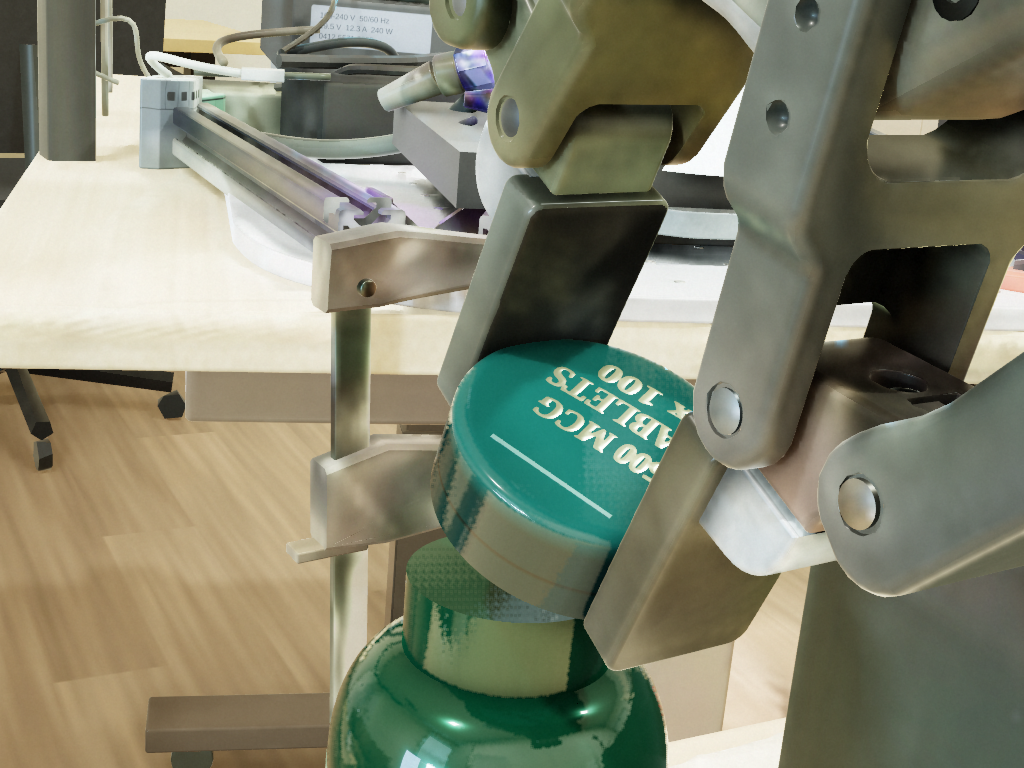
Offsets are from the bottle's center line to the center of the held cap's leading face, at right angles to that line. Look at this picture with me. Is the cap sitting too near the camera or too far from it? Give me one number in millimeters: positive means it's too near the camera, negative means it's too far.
+8.2 mm
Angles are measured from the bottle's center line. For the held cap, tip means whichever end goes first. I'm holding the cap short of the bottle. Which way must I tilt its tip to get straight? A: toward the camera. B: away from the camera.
A
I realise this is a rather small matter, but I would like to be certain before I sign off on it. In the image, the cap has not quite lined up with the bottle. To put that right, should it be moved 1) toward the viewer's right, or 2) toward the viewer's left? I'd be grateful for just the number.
2
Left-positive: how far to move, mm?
7.7 mm
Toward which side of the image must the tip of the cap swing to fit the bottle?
Right
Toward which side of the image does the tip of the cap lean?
Left
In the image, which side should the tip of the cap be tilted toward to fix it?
Right
